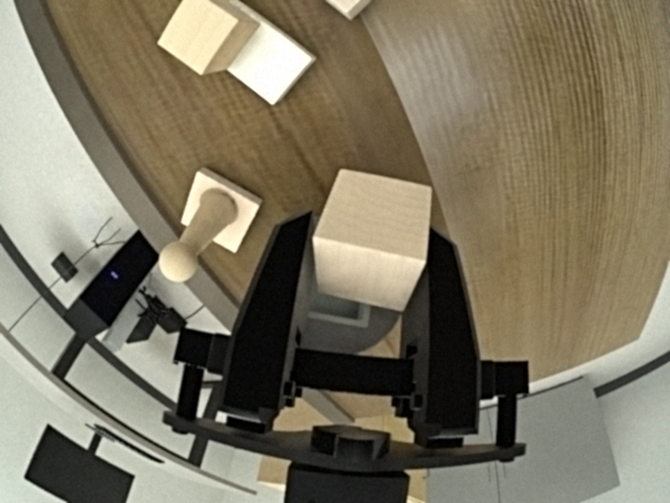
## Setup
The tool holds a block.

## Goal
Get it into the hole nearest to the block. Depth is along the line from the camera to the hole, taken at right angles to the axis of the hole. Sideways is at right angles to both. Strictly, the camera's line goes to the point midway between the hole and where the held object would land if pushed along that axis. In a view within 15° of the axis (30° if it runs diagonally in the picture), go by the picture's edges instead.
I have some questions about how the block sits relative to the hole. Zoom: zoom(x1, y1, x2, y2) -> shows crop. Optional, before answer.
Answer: zoom(220, 150, 460, 390)
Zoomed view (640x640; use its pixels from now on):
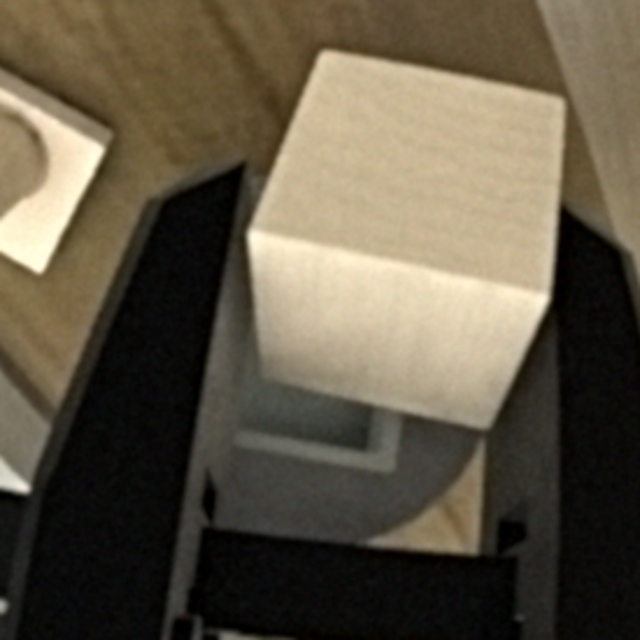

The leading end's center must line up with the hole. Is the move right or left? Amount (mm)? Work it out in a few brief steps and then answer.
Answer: Leading end at [397, 309], hole at [303, 348]
Gap along the axis ≈ 29.1 mm
Pushed straight in, it lands at [363, 373]
Its miss has a component of 65.5 px right
Scale that way ≈ 6.24 px/mm
Offset = 65.5 / 6.24 = 10.5 mm
Answer: 10.5 mm left

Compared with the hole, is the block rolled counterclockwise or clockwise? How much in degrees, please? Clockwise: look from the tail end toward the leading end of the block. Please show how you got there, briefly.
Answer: Across its leading end, its midline runs from [290, 286] to [504, 333]
Matched to the hole, that would run from [288, 294] to [505, 324]
So it's rolled about 6° clockwise
Answer: 6 deg clockwise

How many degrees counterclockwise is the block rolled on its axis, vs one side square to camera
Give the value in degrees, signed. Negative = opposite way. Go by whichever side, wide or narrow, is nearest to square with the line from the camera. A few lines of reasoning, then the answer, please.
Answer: Across its leading end, its midline runs from [290, 286] to [504, 333]
Square to the camera, that would run from [289, 290] to [505, 328]
So it's rolled about 3° clockwise
Answer: -3

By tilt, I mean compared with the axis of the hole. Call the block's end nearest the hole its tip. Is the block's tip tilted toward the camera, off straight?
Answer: Yes.

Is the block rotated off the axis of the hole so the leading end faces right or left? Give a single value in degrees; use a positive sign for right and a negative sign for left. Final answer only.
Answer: 8

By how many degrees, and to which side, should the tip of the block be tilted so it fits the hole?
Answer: 8° to the left

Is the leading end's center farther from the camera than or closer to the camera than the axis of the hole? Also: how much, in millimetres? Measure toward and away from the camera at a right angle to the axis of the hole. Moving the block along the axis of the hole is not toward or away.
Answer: 0.2 mm closer

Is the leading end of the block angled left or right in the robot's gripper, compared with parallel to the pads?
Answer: right

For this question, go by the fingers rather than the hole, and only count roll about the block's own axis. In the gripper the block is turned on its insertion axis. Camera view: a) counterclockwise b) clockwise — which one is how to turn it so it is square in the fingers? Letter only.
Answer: a
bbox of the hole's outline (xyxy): [192, 249, 405, 454]
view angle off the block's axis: 33 deg
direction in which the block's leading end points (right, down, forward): [0.00, 0.58, 0.81]
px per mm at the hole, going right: 6.2
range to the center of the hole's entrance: 13.0 cm
